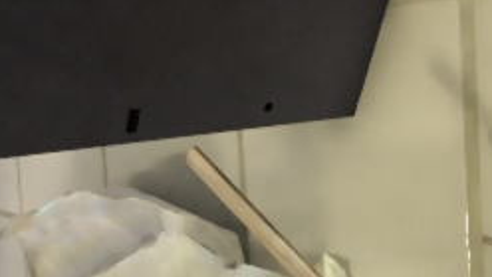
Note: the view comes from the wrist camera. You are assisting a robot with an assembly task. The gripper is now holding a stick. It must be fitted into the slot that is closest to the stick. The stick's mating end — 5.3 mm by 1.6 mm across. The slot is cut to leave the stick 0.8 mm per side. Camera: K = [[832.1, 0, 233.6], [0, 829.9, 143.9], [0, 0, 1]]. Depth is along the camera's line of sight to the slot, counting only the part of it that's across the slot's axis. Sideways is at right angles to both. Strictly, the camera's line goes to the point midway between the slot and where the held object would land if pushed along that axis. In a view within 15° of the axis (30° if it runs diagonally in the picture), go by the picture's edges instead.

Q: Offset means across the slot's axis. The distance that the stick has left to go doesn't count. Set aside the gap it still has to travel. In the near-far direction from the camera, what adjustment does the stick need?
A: Move it farther from the camera.
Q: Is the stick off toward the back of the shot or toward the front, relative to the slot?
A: Toward the front
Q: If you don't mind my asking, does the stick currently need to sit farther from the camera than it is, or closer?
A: farther
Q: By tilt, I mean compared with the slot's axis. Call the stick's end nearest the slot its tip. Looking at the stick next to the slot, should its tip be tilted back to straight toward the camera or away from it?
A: Its tip should be tilted back away from the camera.
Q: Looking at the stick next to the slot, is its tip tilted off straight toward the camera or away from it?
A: Its tip is tilted off toward the camera.
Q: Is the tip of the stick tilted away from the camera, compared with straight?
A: No
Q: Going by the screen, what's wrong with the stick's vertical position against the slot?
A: It's high
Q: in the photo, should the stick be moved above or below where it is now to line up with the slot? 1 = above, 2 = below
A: 2
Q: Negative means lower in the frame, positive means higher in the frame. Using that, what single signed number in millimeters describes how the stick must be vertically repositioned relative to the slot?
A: -3.8 mm
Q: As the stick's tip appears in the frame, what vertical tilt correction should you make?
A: Tip tilted down
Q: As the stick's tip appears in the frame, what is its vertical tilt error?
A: Tip tilted up
